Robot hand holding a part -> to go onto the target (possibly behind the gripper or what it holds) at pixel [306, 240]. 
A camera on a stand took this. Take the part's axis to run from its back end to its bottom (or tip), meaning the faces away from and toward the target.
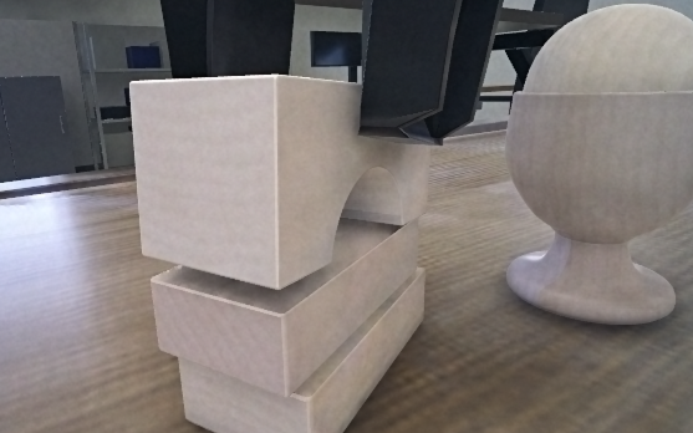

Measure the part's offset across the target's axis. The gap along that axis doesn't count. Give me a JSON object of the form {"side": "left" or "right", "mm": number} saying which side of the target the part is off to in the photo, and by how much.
{"side": "right", "mm": 1}
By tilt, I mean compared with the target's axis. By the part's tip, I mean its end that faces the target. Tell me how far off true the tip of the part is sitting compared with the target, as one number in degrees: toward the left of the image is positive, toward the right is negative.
2°
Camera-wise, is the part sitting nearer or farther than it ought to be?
nearer
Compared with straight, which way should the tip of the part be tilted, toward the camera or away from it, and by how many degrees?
Away from the camera, 3°
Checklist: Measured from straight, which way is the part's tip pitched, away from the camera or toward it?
The tip is pitched 3° toward the camera.
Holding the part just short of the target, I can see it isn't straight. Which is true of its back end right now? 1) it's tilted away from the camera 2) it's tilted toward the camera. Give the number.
1
